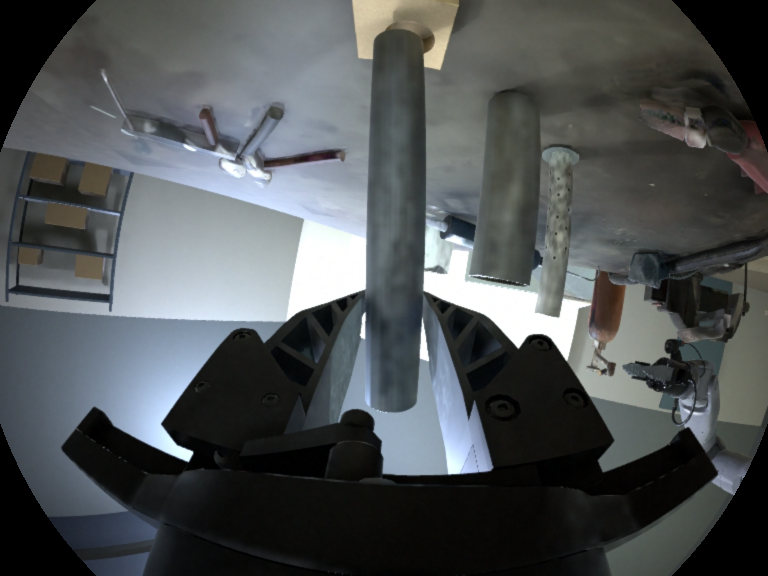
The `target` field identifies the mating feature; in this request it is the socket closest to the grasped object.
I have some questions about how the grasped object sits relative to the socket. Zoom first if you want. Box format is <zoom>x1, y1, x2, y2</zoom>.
<zoom>240, 0, 480, 240</zoom>
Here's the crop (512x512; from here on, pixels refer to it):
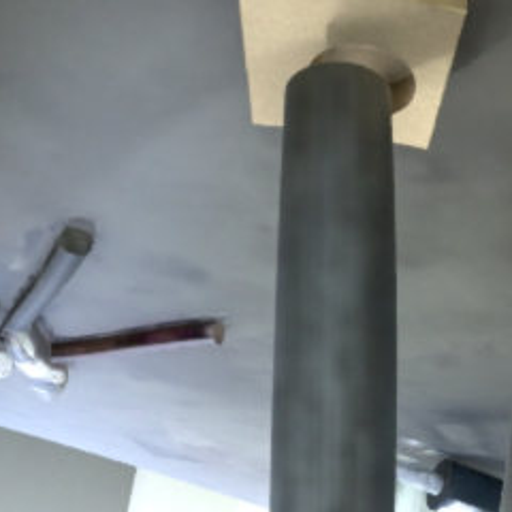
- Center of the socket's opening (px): (361, 82)
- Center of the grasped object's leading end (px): (337, 93)
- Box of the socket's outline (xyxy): [306, 43, 415, 118]
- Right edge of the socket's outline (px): (414, 95)
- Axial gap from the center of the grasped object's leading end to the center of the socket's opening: 11 mm
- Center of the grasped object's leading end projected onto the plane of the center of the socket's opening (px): (345, 63)

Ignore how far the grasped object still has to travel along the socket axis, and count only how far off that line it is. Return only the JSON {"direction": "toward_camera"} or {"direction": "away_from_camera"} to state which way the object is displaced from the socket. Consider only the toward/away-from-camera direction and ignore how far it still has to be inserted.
{"direction": "toward_camera"}

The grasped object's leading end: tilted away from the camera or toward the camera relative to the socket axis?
Toward

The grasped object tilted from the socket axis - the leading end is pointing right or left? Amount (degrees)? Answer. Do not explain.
Left, 10 deg

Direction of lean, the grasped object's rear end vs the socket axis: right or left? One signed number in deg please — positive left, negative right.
-10
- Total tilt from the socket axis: 11 deg
